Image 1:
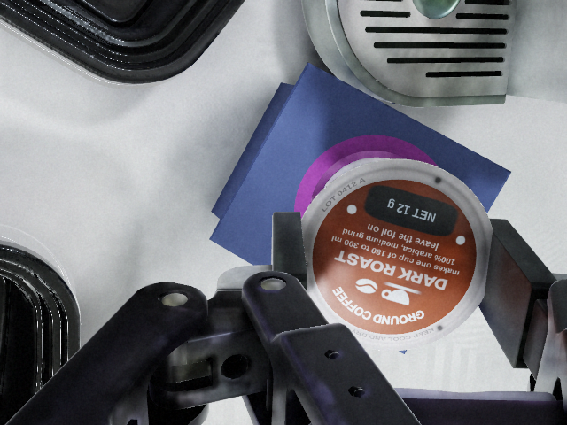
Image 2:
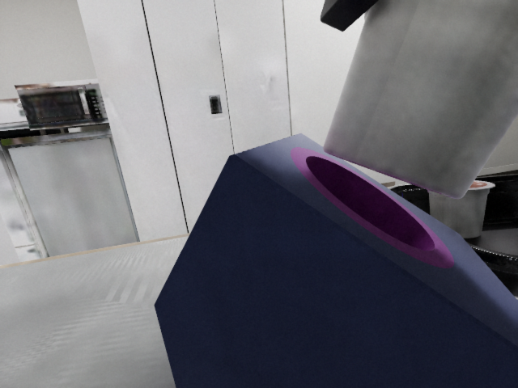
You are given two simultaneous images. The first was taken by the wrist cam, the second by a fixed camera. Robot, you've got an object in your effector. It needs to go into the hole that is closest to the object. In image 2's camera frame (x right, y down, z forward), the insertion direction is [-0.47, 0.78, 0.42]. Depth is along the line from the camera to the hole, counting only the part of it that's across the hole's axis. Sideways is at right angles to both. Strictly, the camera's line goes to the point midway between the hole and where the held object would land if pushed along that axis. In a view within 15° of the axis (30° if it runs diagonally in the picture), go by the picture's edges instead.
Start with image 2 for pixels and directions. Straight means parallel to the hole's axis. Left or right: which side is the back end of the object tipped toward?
Left
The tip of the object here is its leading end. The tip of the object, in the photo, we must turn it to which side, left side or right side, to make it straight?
left
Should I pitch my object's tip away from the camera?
Yes.
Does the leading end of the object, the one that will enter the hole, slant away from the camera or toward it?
toward
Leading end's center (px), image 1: (374, 214)
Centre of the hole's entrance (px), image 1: (372, 214)
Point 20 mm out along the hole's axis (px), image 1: (372, 214)
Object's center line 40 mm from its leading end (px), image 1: (391, 253)
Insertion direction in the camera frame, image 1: [0.14, 0.01, 0.99]
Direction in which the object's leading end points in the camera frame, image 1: [0.03, -0.25, 0.97]
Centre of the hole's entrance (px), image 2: (367, 196)
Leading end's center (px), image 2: (384, 173)
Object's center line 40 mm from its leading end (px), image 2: (455, 22)
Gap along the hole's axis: 8.0 mm
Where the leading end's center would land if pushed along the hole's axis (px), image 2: (365, 195)
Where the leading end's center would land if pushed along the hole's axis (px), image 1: (374, 214)
